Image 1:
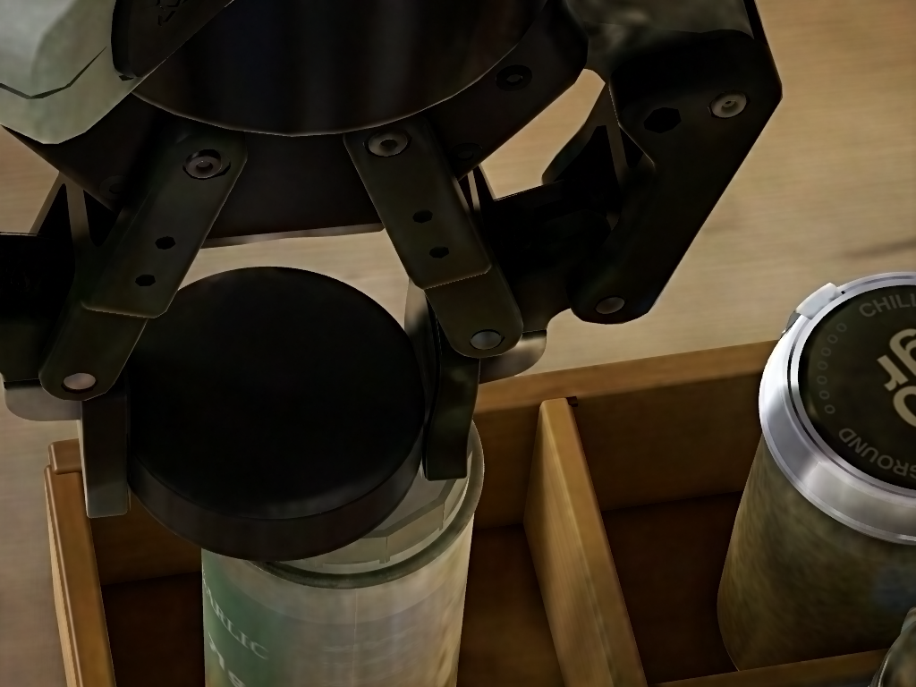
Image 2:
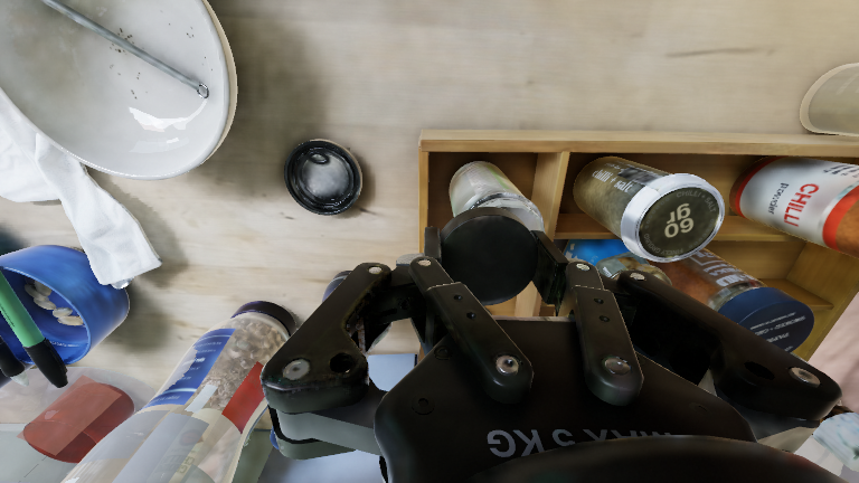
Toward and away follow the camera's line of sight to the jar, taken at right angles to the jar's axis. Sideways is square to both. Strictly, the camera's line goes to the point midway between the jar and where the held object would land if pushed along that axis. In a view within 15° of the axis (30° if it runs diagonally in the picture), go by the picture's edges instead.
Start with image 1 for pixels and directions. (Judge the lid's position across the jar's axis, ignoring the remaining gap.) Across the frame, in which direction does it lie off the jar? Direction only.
left

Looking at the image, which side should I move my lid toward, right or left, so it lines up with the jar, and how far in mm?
Right, 11.4 mm

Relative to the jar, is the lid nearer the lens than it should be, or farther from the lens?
Nearer

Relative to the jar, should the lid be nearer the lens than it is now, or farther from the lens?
Farther
